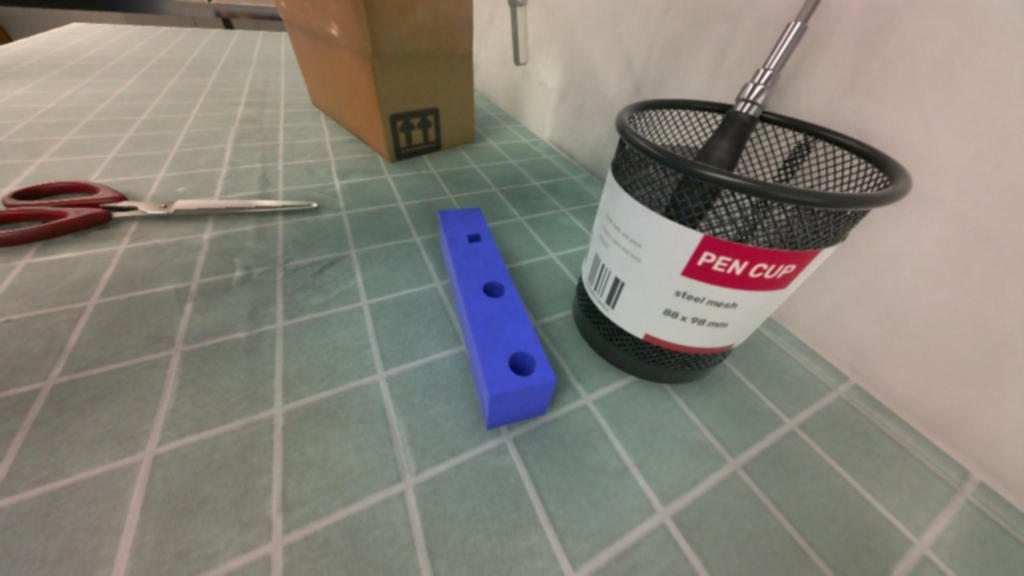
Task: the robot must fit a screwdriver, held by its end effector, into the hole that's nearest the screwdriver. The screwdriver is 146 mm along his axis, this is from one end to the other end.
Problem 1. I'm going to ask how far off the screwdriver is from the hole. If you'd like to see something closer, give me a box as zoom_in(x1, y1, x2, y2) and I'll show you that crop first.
zoom_in(240, 0, 710, 470)
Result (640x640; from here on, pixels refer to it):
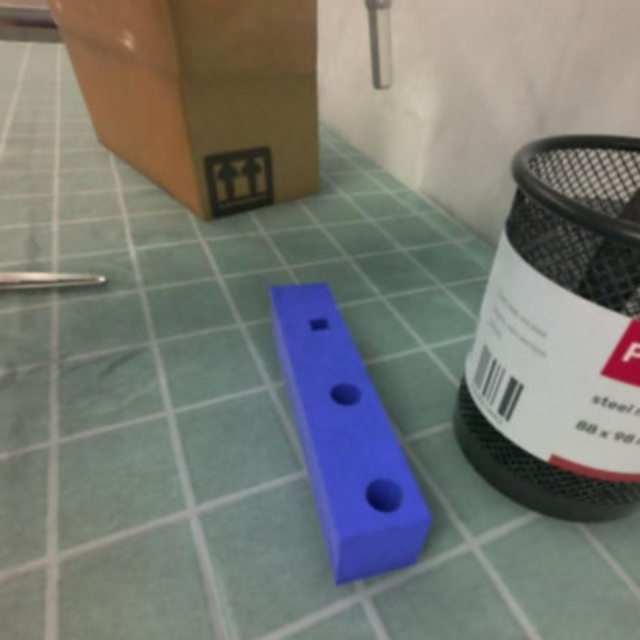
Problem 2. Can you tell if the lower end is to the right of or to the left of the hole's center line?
Right
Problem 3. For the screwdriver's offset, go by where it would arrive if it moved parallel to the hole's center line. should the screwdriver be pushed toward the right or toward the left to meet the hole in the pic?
toward the left
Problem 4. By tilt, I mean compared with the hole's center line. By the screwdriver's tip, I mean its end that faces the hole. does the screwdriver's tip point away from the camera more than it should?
no
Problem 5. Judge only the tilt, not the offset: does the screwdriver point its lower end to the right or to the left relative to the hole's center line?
Right
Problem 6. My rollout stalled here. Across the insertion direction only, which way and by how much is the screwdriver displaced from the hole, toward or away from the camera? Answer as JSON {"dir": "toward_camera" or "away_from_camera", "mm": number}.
{"dir": "away_from_camera", "mm": 3.7}
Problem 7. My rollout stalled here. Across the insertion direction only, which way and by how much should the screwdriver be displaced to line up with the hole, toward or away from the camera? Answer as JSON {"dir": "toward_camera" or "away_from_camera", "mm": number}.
{"dir": "toward_camera", "mm": 3.7}
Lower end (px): (383,88)
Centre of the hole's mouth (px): (346,394)
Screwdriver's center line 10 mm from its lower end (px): (380,26)
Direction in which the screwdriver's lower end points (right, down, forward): [0.07, 0.79, 0.61]
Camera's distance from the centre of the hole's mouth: 14.7 cm
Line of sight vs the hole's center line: 46 degrees
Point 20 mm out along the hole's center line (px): (349,346)
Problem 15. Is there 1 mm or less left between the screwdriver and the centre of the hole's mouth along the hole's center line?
No
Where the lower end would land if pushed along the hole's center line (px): (355,387)
